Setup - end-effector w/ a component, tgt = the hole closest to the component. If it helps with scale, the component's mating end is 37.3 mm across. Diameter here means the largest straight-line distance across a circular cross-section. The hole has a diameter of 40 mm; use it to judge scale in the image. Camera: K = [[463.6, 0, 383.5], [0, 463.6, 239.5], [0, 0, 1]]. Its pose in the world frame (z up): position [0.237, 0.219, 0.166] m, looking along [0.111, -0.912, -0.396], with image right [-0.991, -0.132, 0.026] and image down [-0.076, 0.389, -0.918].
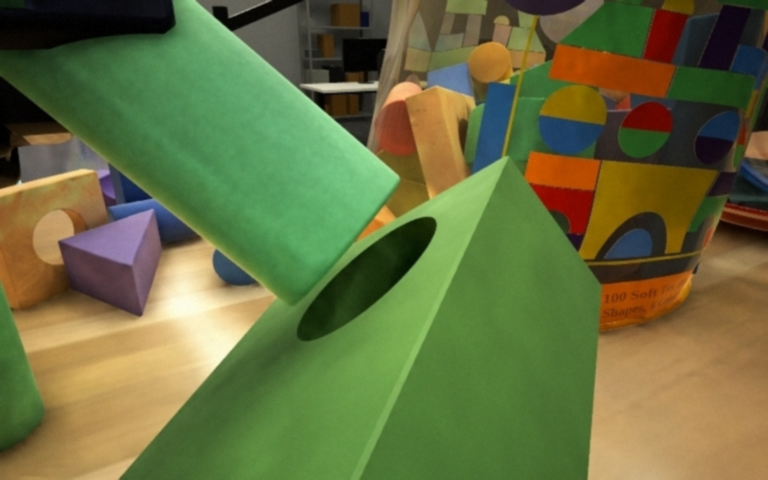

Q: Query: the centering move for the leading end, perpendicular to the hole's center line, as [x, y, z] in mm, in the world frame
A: [1.2, 0.5, -1.1]
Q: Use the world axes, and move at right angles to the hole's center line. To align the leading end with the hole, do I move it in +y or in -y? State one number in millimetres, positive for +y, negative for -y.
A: 0.5
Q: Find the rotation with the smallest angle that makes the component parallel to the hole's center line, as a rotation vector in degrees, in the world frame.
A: [-2, -11, 2]
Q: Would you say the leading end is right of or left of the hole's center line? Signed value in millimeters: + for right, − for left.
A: 1.7
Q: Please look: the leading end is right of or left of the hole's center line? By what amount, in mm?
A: Right, 1.7 mm
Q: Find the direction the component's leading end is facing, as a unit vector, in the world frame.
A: [-0.78, 0.05, -0.62]
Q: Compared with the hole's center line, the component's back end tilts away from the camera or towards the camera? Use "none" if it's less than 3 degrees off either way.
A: Away
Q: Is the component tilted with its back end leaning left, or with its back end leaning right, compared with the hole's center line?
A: Left
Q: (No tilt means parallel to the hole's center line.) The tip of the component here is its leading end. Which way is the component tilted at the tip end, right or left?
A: Right
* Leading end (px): (347, 242)
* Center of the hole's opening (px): (364, 274)
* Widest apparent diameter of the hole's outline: 181 px
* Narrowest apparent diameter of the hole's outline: 47 px
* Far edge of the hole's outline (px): (352, 259)
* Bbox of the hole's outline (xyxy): [296, 216, 436, 341]
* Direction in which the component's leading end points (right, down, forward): [0.75, 0.65, 0.11]
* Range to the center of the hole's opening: 10.5 cm
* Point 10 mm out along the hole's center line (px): (336, 241)
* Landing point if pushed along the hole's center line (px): (370, 269)
